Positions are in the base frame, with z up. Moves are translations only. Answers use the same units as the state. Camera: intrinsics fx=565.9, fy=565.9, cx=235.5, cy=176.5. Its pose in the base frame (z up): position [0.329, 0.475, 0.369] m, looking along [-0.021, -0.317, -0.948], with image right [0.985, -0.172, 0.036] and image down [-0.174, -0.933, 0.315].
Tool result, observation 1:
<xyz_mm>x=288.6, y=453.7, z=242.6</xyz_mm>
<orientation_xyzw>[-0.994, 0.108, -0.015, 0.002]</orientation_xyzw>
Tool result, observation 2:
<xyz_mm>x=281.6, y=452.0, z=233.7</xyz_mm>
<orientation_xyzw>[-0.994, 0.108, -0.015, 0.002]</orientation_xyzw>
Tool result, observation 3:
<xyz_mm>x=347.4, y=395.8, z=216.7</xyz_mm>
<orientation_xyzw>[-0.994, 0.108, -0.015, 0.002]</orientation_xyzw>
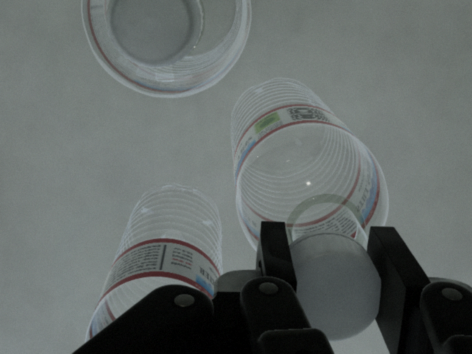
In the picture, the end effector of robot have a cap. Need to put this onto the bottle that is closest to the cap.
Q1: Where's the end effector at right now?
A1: x=347.4, y=395.8, z=216.7
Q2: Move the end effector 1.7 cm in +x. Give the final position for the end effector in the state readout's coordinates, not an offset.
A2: x=364.4, y=395.8, z=216.7
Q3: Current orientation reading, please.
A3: [-0.994, 0.108, -0.015, 0.002]
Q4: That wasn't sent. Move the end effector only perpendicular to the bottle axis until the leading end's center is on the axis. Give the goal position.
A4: x=354.9, y=389.3, z=216.7
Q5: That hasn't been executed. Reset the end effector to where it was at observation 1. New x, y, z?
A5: x=288.6, y=453.7, z=242.6
